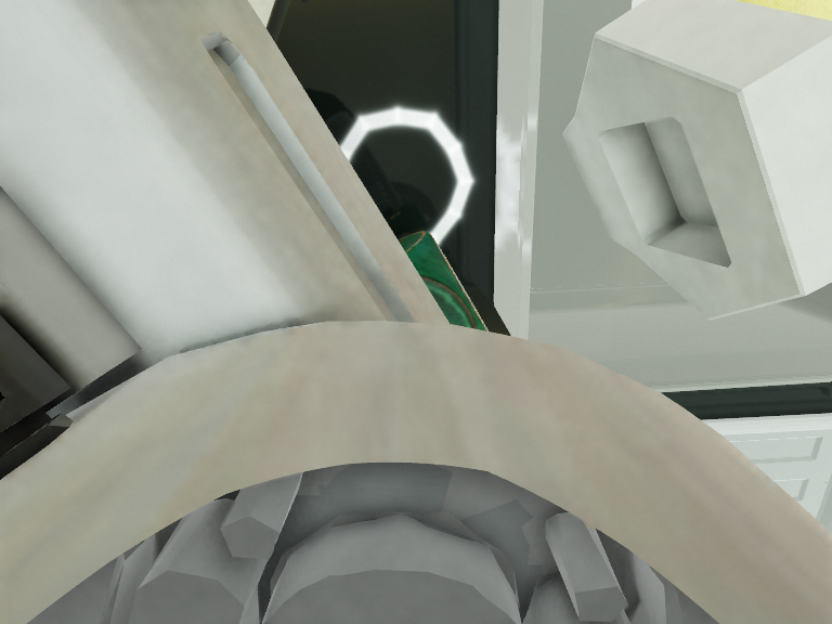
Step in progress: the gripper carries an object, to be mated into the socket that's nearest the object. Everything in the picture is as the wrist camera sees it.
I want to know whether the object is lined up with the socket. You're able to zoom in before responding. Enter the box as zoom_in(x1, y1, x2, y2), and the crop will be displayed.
zoom_in(342, 0, 832, 490)
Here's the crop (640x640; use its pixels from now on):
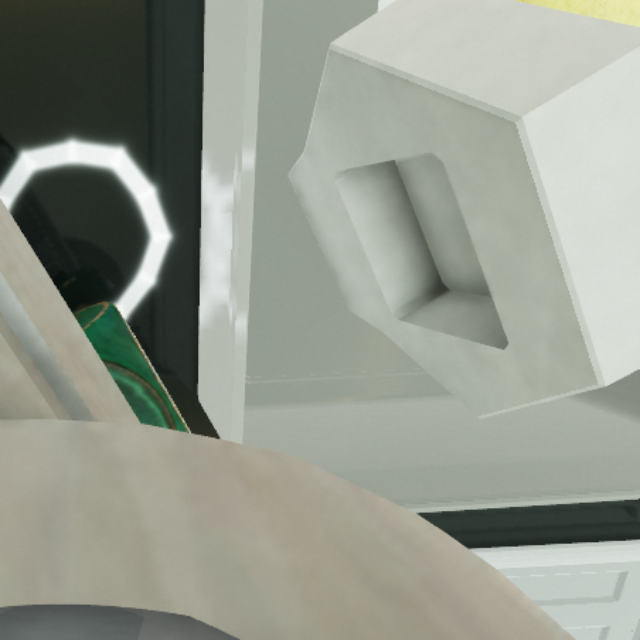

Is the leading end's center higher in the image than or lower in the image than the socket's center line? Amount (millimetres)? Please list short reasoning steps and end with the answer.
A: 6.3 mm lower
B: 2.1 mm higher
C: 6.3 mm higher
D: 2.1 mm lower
Leading end at (157, 375), socket at (411, 252)
Gap along the axis ≈ 77.0 mm
Pushed straight in, it lands at (409, 226)
Its miss has a component of 23.1 px toward the top of the picture
Scale that way ≈ 3.69 px/mm
Offset = 23.1 / 3.69 = 6.3 mm
=> C

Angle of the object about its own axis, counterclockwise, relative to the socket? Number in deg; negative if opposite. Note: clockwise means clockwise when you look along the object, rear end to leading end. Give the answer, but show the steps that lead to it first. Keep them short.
Across its leading end, its midline runs from (113, 300) to (198, 443)
Matched to the socket, that would run from (113, 300) to (197, 443)
So it's rolled about 1° counterclockwise
=> 1

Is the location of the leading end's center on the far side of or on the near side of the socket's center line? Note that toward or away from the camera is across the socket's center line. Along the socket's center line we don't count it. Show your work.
Leading end at (157, 375), socket at (411, 252)
Gap along the axis ≈ 77.0 mm
Pushed straight in, it lands at (409, 226)
Its miss has a component of 11.4 px to the near side
Scale that way ≈ 1.88 px/mm
Offset = 11.4 / 1.88 = 6.1 mm
=> Near side

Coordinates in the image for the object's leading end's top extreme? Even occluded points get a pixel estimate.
(113, 300)

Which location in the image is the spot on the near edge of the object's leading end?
(155, 373)

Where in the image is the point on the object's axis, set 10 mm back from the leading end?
(127, 392)

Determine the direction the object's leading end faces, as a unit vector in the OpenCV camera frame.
[0.85, -0.50, -0.13]

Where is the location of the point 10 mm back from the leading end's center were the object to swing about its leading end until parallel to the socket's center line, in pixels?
(127, 393)
